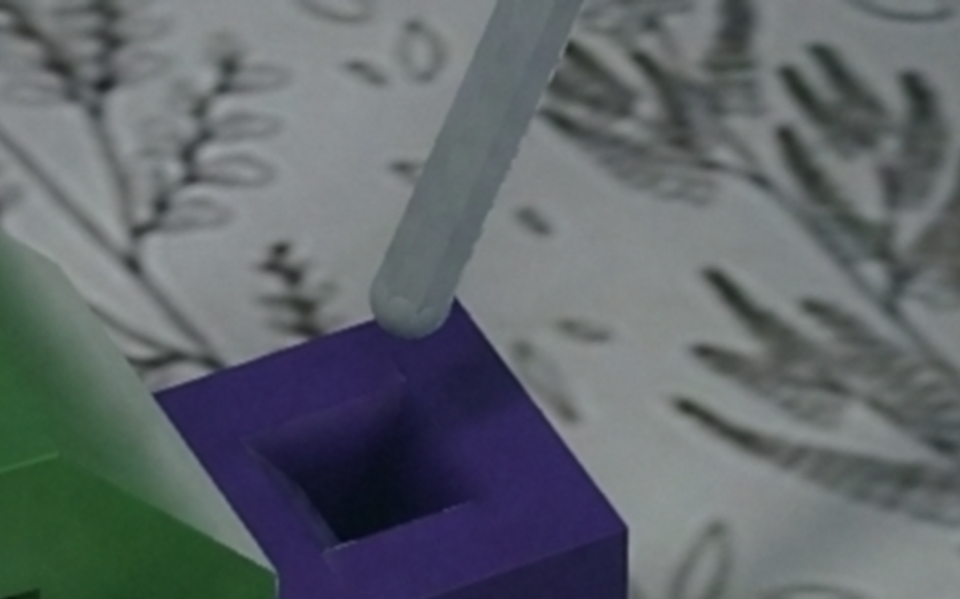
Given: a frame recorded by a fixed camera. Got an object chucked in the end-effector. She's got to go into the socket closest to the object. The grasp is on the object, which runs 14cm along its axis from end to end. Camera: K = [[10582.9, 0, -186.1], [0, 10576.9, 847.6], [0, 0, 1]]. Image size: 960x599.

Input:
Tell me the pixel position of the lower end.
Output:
(395, 330)
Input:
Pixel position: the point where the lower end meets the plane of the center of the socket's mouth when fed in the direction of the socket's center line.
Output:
(396, 469)
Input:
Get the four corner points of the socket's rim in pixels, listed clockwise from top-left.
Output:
(249, 440), (403, 389), (479, 492), (324, 545)
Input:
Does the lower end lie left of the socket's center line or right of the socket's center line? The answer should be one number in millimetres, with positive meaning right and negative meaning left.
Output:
2
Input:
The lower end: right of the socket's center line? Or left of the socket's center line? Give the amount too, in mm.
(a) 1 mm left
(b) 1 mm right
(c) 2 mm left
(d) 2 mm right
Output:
d
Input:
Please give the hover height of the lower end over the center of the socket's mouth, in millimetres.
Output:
12 mm
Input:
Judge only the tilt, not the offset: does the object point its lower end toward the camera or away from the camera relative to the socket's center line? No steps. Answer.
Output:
Toward
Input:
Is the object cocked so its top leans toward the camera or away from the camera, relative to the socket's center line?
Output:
Away
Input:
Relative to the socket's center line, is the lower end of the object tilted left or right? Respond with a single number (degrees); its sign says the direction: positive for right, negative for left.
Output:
-22
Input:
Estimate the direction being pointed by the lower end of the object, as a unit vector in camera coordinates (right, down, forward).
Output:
[-0.33, 0.79, 0.52]
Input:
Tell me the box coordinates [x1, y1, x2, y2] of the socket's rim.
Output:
[249, 389, 479, 545]
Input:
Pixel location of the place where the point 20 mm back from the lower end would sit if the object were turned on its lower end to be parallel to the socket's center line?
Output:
(393, 95)
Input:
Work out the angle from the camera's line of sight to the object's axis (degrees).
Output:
62°
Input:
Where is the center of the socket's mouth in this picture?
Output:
(364, 466)
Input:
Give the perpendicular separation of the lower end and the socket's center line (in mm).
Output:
2 mm
